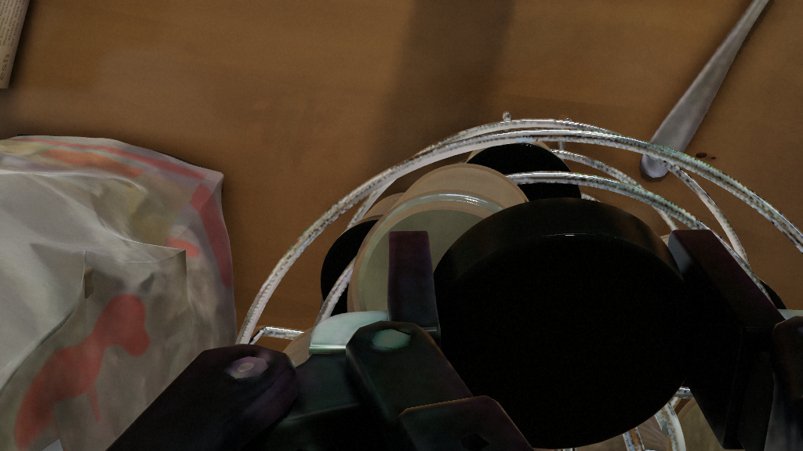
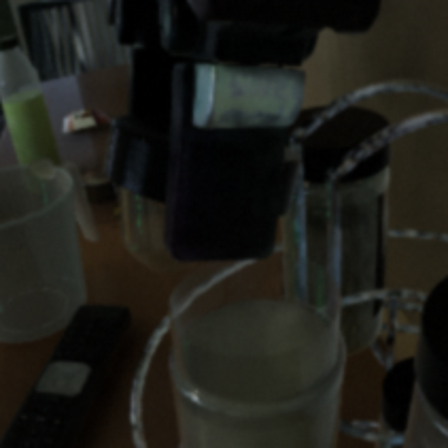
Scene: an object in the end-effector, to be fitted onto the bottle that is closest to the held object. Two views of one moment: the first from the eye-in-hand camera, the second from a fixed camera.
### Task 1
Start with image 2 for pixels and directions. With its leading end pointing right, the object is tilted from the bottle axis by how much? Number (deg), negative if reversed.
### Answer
-19
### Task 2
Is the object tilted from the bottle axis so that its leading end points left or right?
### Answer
Left
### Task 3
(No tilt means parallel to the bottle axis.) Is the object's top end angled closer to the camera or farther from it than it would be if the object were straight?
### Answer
It's angled farther from the camera.
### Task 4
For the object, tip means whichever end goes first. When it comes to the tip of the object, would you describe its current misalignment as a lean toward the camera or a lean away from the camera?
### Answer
Toward
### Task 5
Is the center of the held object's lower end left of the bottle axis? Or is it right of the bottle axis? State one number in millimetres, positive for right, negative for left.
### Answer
-10.0
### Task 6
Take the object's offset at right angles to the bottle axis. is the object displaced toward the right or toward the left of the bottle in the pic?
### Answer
toward the left
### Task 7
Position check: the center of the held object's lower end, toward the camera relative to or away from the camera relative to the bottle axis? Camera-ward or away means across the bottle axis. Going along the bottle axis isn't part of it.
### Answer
Away
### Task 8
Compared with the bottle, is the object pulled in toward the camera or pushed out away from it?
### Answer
Pushed out
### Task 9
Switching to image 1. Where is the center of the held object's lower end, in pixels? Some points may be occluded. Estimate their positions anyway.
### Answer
[552, 308]
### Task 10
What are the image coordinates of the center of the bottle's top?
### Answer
[448, 291]
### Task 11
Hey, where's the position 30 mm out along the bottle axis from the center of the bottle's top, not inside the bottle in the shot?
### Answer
[438, 326]
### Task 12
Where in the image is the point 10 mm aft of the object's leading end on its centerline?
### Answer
[560, 343]
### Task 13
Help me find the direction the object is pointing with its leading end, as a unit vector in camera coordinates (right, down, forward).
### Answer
[0.00, -0.51, 0.86]
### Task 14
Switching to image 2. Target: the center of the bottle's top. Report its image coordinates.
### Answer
[256, 345]
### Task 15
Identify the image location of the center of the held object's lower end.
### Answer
[197, 186]
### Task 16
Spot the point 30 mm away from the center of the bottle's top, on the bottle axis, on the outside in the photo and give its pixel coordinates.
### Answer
[248, 235]
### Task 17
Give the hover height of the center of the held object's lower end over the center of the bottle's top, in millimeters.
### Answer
34.0 mm
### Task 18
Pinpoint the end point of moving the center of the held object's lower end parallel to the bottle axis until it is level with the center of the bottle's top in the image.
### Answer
[212, 304]
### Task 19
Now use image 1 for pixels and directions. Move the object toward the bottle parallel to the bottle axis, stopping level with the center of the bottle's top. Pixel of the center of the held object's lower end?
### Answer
[544, 270]
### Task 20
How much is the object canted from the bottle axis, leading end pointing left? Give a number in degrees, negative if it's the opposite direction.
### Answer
6
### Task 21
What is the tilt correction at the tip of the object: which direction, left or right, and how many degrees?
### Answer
Right, 6°
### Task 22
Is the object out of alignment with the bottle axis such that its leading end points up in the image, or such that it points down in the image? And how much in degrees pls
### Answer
Up, 22 deg
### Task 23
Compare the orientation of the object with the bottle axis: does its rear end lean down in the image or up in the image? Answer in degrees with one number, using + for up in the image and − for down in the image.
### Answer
-22
